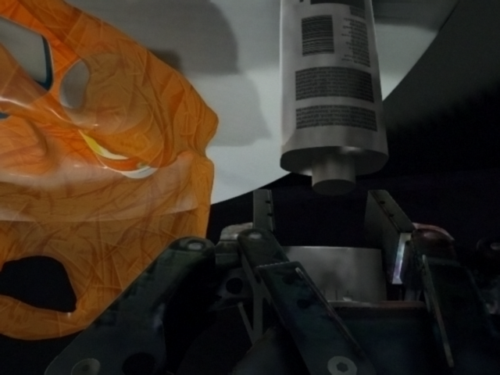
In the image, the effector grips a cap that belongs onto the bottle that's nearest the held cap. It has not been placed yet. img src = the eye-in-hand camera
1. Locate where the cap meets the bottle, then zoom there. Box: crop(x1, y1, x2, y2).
crop(210, 130, 400, 320)
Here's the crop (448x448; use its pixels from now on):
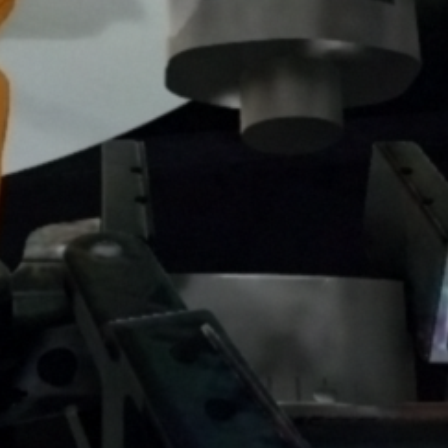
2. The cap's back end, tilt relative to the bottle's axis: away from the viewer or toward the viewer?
Away
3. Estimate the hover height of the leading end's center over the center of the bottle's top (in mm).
26.9 mm
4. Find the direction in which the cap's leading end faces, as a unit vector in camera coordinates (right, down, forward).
[0.02, -0.96, 0.26]
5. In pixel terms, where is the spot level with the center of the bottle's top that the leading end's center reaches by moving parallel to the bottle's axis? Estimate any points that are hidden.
[259, 136]
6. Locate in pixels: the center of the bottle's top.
[292, 136]
